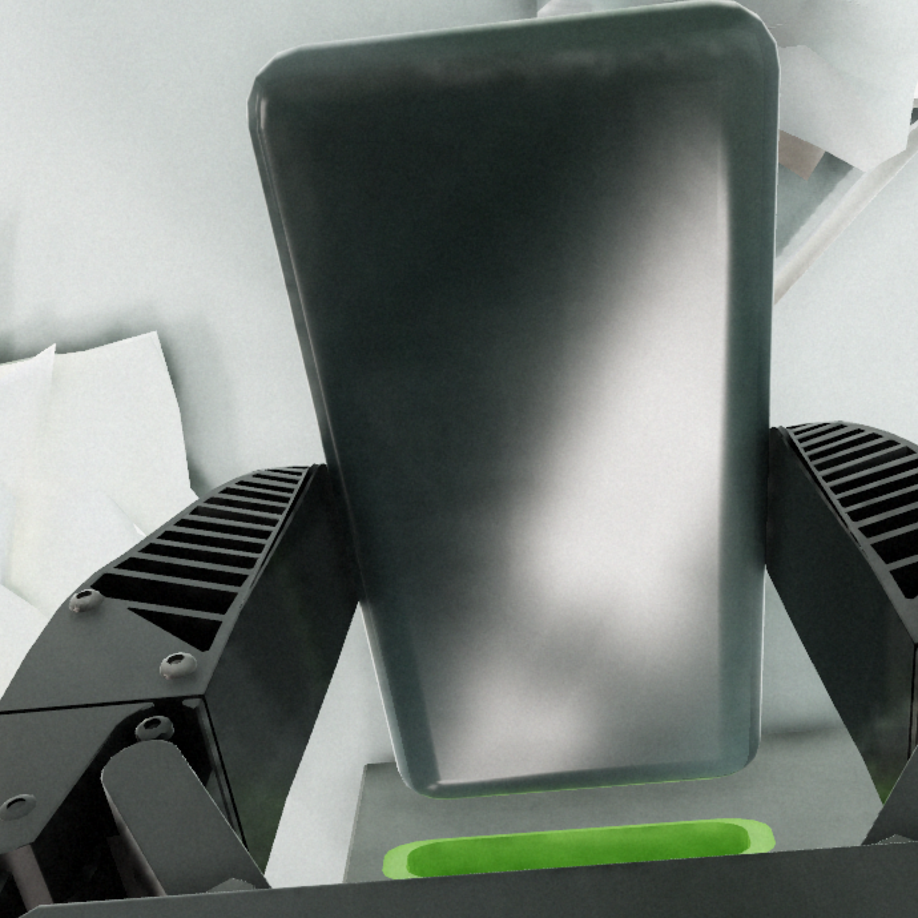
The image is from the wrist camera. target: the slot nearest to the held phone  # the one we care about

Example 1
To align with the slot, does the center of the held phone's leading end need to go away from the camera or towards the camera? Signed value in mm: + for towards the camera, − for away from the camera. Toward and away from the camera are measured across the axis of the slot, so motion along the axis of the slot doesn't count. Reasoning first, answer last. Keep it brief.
Leading end at [580, 779], slot at [577, 849]
Gap along the axis ≈ 18.0 mm
Pushed straight in, it lands at [586, 858]
Its miss has a component of 9.3 px towards the camera
Scale that way ≈ 3.71 px/mm
Offset = 9.3 / 3.71 = 2.5 mm
Answer: -2.5
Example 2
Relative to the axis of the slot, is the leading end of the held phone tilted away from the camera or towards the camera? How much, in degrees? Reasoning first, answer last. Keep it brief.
If it were straight, the held phone would be seen about 52° from end-on
It's seen about 41° from end-on
Its back end leans 52 - 41 = 11° towards the camera, so its leading end points away from the camera
Answer: Away, 11°
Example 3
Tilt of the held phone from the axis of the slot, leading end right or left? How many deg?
Right, 1°
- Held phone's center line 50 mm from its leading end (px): [558, 563]
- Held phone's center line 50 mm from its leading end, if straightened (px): [561, 531]
